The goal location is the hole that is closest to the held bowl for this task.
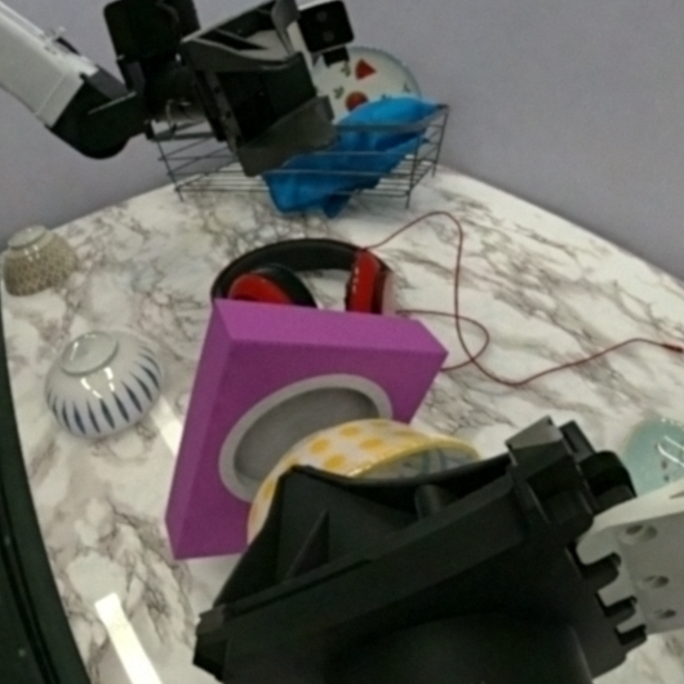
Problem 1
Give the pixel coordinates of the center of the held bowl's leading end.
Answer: (319, 466)
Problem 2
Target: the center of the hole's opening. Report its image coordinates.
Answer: (309, 447)
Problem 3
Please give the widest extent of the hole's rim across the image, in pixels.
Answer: 157 px
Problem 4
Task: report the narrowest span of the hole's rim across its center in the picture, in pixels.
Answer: 95 px
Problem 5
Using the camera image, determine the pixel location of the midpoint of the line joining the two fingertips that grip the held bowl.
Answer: (323, 468)
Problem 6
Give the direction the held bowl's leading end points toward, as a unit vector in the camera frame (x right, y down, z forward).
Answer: [-0.46, -0.54, 0.70]
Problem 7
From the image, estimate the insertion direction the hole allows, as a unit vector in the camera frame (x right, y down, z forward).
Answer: [-0.38, -0.59, 0.71]
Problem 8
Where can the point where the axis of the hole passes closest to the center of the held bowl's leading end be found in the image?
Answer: (312, 453)
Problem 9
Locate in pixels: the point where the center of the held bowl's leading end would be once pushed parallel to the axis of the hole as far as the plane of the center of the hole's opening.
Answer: (316, 460)
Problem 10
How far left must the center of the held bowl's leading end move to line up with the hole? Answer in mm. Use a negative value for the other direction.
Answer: 0
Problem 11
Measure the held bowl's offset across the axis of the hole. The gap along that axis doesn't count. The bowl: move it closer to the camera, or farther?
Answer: Closer
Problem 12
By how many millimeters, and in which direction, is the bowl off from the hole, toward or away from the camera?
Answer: 13 mm away from the camera
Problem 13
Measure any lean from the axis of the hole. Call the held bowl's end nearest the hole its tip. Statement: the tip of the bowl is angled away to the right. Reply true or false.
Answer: false
